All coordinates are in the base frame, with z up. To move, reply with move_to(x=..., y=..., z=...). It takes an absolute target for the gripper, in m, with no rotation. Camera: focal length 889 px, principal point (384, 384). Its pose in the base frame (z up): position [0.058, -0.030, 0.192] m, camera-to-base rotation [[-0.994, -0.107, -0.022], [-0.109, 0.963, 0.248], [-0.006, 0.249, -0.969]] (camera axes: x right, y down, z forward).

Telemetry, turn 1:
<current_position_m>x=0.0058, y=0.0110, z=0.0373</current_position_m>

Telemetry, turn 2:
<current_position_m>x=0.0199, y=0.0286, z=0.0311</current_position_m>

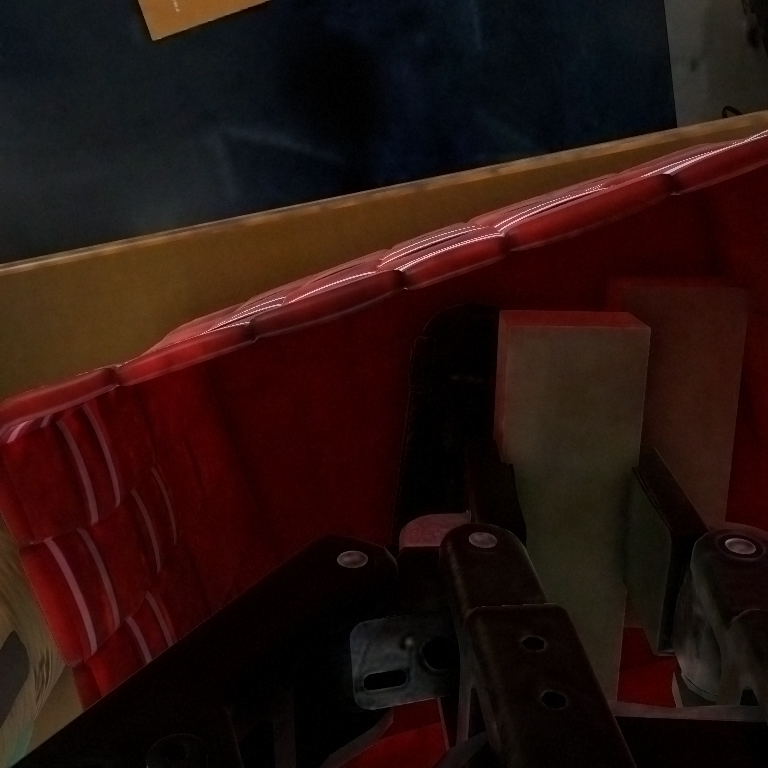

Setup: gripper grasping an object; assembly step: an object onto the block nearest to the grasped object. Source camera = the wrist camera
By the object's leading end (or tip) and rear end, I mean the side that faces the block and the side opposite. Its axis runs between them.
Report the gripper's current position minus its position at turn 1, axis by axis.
x=0.0141, y=0.0176, z=-0.0062
